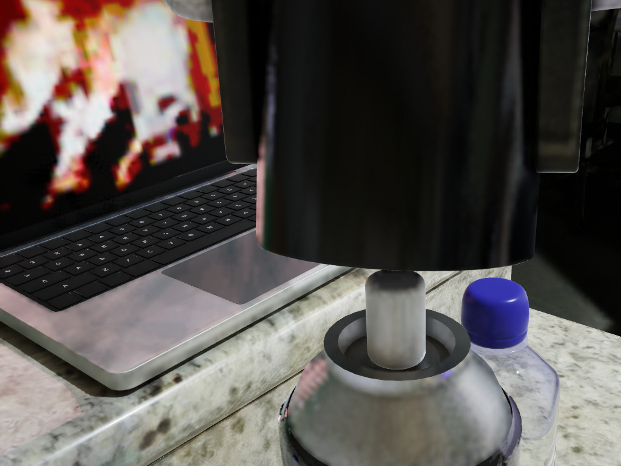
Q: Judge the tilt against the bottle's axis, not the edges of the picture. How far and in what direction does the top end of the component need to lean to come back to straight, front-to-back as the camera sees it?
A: 14° toward the camera
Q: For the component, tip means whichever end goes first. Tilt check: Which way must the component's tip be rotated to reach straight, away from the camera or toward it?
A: The tip must be rotated 14° away from the camera.
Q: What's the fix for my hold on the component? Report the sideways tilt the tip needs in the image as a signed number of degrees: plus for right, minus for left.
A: 3°
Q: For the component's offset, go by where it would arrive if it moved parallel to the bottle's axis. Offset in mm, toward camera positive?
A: 3.8 mm
